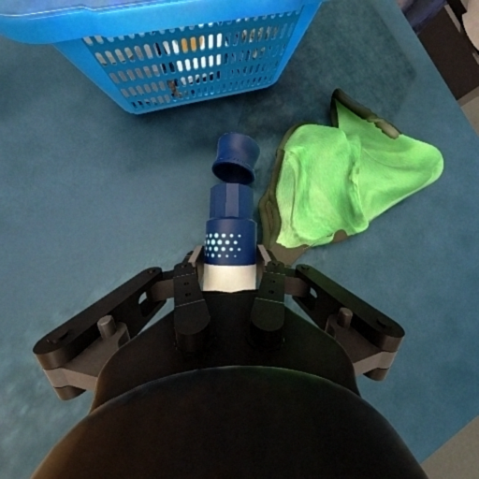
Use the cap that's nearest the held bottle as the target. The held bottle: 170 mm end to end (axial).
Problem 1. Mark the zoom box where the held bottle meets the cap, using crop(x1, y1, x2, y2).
crop(100, 70, 340, 310)
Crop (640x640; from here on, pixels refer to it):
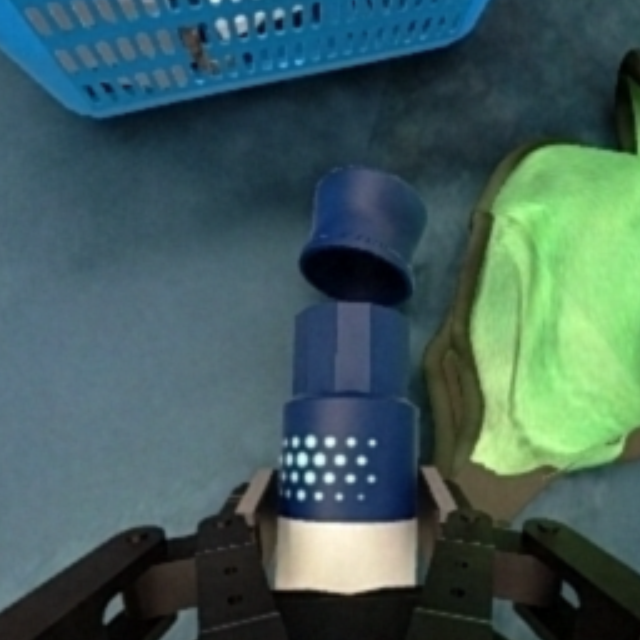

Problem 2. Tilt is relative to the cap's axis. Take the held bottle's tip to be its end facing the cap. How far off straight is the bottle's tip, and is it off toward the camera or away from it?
2°, toward the camera

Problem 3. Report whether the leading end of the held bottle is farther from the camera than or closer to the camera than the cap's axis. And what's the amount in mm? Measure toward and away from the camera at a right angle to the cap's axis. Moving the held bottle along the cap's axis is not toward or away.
17.7 mm closer

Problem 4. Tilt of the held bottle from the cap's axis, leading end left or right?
left

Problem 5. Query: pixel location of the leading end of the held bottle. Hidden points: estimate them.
(352, 323)

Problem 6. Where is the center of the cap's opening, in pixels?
(356, 281)

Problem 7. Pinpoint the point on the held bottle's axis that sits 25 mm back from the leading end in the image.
(350, 391)

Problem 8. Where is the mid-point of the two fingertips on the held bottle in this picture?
(348, 497)

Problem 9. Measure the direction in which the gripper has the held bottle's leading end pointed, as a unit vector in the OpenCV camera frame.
[0.02, -1.00, 0.04]

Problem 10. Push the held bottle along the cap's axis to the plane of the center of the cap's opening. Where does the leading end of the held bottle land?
(366, 260)
